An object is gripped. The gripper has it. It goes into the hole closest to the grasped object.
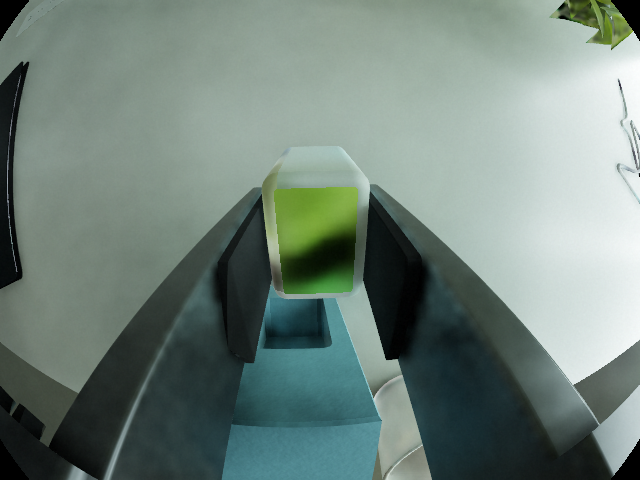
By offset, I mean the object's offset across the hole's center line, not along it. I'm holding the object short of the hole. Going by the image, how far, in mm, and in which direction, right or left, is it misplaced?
13.3 mm, right

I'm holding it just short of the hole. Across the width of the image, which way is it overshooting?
To the right.

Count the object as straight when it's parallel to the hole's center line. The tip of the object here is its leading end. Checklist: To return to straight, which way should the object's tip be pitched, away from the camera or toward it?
The tip should be pitched 23° toward the camera.

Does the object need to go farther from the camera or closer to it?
Farther from the camera, by 5.1 mm.

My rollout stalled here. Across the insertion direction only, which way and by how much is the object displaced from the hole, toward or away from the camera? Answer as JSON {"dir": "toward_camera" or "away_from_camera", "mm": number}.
{"dir": "toward_camera", "mm": 5.1}
